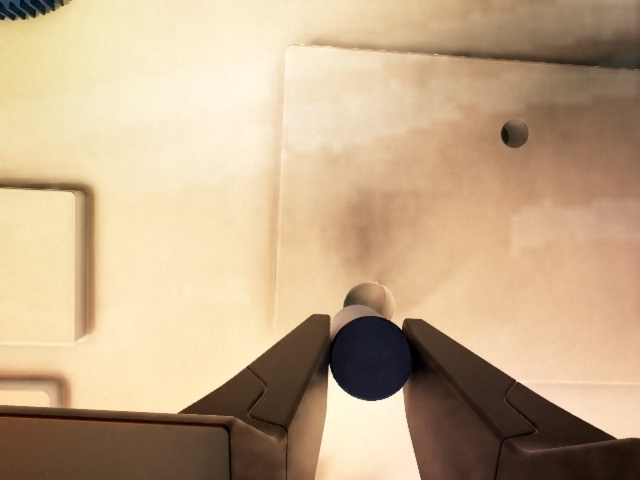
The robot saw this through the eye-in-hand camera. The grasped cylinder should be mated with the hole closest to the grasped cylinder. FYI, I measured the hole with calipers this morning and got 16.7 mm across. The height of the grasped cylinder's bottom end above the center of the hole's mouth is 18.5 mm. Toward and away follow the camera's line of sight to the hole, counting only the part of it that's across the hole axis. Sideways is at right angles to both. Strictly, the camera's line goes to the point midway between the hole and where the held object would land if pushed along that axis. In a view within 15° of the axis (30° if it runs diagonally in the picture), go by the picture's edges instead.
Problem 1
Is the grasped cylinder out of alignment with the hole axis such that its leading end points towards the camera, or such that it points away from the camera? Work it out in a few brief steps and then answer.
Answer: Leading end at (357, 332)
30 mm back along its center line: (364, 345)
If it were straight, that would be at (376, 370)
The difference has a component of 26.2 px towards the camera
At about 4.19 px/mm, that's 26.2 / 4.19 = 6.3 mm
Its tail end leans asin(6.3 / 30) = 12° that way, so its leading end points away from the camera
Answer: away
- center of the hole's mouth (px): (369, 307)
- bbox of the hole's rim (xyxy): [343, 281, 394, 332]
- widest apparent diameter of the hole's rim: 52 px
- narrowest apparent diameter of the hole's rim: 50 px
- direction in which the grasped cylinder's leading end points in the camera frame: [0.02, 0.09, 1.00]
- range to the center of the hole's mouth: 16.4 cm
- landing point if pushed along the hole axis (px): (348, 316)
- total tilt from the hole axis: 12 degrees
